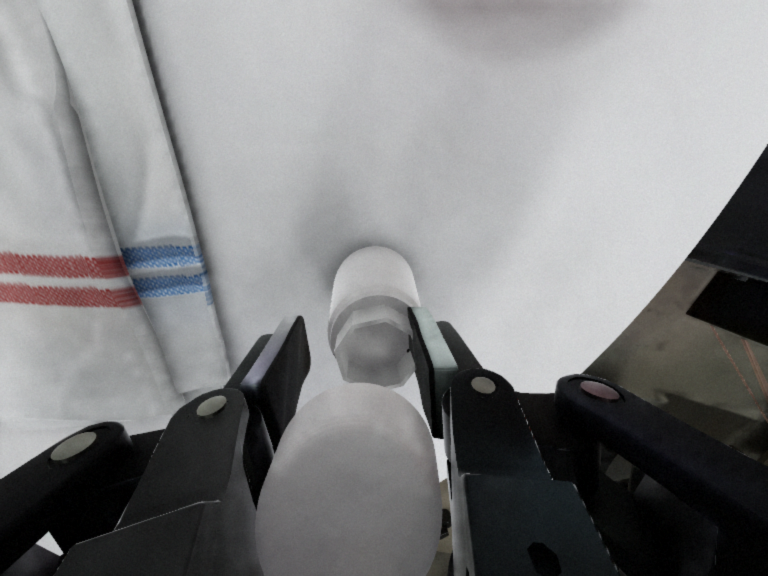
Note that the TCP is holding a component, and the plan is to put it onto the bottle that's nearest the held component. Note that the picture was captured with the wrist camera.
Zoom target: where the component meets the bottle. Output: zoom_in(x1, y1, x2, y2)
zoom_in(100, 136, 540, 576)
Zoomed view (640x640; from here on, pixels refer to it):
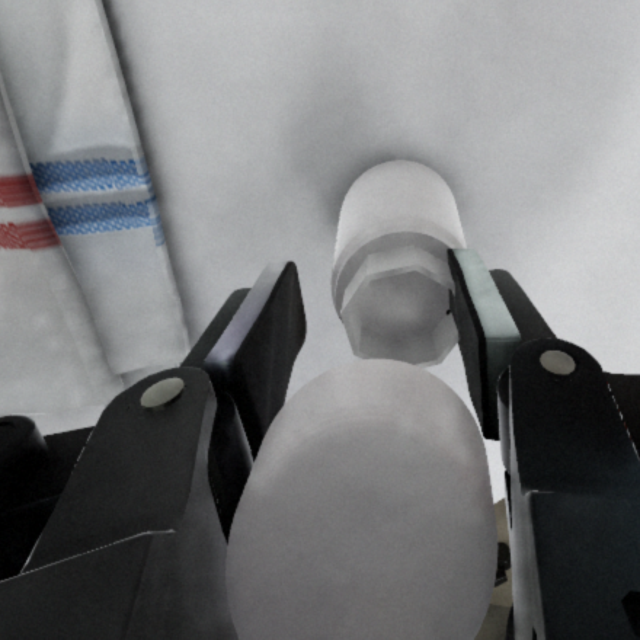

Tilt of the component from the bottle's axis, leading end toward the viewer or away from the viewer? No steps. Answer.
away

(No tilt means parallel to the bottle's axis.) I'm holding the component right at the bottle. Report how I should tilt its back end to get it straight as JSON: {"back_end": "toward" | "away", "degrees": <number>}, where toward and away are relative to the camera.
{"back_end": "away", "degrees": 24}

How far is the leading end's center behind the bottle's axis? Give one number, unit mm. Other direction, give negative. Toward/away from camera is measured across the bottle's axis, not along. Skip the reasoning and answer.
3

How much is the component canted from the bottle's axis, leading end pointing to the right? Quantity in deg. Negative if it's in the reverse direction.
1

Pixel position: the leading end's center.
[372, 484]

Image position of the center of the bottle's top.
[405, 321]

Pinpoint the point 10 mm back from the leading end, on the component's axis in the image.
[367, 536]

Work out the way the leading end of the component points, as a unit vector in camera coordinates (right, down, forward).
[-0.05, 0.08, 1.00]

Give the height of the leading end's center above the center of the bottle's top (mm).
34

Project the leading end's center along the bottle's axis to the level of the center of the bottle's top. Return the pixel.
[377, 334]

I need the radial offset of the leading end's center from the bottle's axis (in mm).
7
